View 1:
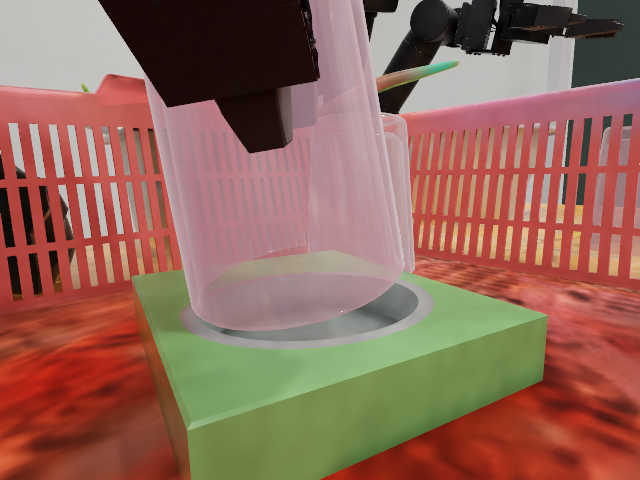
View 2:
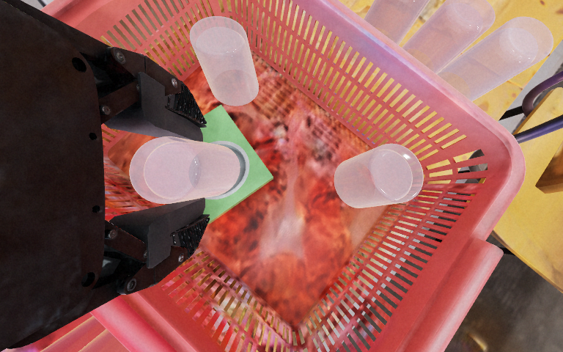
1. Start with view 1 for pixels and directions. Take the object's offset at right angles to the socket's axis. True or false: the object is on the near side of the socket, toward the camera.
True

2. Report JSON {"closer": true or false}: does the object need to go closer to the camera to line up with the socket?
{"closer": false}

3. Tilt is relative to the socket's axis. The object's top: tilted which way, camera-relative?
Toward the camera.

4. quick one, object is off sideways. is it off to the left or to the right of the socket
to the left

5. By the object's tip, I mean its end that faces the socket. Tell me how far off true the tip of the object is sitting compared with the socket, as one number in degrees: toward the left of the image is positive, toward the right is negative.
-8°

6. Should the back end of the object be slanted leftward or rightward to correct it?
It should be slanted rightward.
